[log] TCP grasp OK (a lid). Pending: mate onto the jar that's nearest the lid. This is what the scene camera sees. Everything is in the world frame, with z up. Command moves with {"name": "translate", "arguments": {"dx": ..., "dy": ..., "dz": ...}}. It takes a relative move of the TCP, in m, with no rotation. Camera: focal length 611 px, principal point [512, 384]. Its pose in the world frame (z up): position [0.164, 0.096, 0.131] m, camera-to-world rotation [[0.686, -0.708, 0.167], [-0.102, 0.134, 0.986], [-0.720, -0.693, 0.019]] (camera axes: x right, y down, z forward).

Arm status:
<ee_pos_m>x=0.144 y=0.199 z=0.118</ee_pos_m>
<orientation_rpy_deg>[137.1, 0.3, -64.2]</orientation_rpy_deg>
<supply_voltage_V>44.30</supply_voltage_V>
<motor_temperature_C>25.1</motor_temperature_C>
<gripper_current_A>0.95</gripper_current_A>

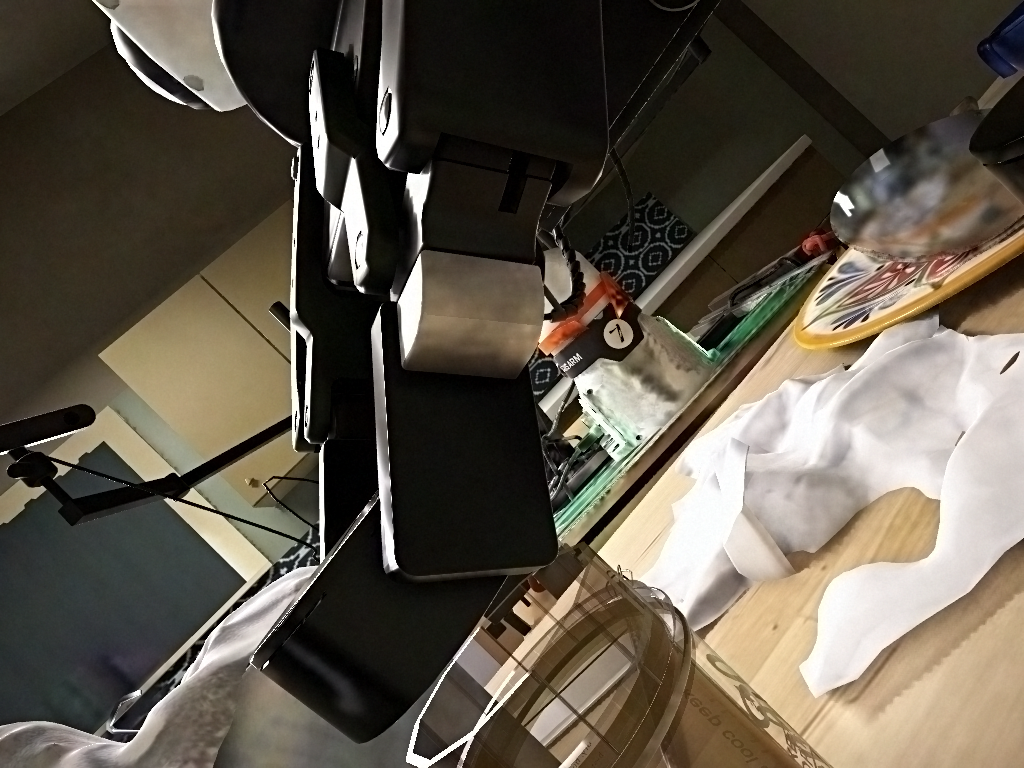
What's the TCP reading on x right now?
0.144

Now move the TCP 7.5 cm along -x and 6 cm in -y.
{"name": "translate", "arguments": {"dx": -0.075, "dy": -0.060, "dz": 0.000}}

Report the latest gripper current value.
0.95 A
